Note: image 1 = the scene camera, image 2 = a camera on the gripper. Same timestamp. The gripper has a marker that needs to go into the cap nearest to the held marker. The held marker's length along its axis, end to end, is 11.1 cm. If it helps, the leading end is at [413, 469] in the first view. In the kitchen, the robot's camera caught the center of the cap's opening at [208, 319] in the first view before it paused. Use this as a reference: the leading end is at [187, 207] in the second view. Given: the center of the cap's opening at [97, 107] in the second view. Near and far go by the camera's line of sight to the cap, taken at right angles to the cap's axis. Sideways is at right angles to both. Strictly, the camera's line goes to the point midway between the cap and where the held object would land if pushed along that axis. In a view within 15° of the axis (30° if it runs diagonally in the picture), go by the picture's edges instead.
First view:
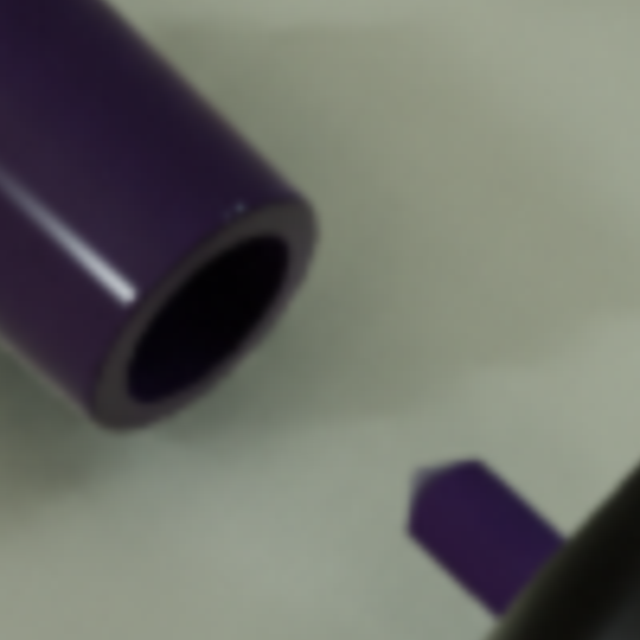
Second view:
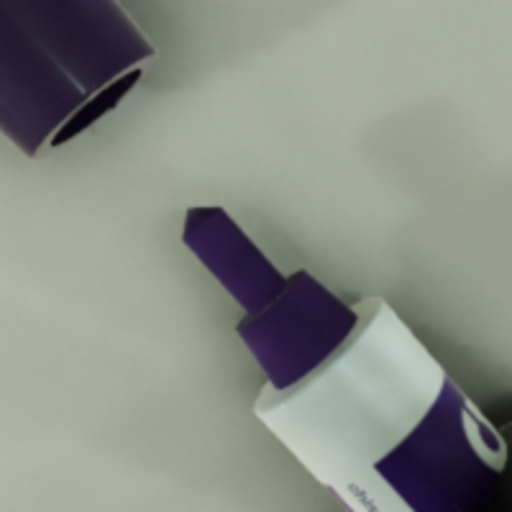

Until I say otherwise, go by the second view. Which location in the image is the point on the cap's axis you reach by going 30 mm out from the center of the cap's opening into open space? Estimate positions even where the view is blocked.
[305, 332]
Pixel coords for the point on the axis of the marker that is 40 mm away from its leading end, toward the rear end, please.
[447, 497]
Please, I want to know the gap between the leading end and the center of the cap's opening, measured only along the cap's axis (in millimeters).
12.8 mm
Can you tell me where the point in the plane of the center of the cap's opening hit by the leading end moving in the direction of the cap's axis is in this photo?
[93, 107]
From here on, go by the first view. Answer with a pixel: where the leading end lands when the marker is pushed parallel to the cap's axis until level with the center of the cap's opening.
[223, 294]
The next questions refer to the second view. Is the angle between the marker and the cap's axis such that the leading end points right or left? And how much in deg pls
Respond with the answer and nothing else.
right, 1 degree
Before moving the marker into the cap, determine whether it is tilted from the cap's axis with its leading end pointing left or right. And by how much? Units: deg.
right, 1 degree
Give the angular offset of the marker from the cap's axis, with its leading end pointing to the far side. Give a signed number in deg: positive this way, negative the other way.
0
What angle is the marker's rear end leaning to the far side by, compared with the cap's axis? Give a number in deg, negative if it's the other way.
0
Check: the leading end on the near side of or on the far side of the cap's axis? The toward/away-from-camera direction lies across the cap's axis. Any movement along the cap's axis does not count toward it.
near side
